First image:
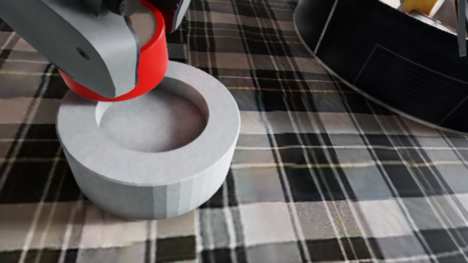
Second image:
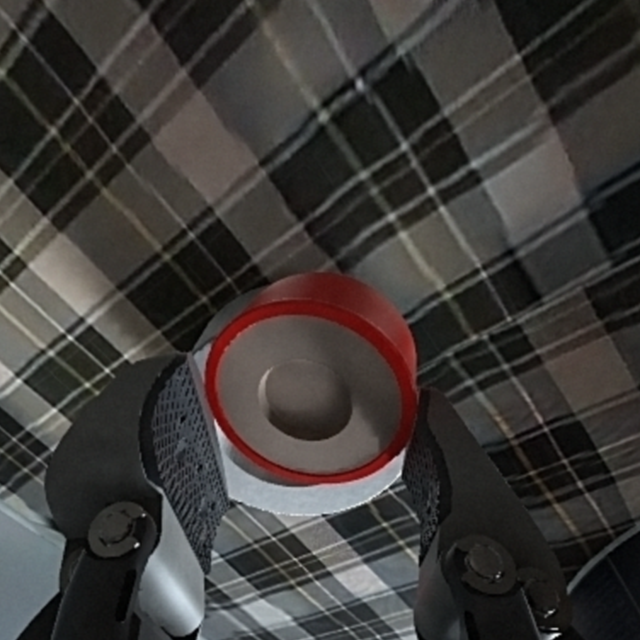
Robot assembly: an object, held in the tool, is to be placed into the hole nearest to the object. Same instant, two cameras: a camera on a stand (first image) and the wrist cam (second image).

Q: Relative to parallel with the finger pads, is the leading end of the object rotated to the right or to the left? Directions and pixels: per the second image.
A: Right
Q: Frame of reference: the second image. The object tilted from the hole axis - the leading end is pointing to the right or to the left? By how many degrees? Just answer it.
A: Right, 9°
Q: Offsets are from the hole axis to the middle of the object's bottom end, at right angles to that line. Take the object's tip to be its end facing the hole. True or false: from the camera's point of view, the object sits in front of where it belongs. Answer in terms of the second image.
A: True
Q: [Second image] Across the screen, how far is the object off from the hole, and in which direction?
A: 7.5 mm to the right
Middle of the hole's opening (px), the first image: (155, 109)
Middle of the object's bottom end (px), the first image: (118, 65)
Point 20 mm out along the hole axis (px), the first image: (154, 76)
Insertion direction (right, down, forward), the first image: [-0.18, 0.66, 0.73]
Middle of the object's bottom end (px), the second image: (322, 357)
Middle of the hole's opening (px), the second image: (289, 431)
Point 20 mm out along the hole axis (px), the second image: (283, 473)
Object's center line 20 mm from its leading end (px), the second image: (307, 394)
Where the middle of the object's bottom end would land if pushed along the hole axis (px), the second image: (322, 350)
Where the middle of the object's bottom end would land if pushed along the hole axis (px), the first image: (119, 72)
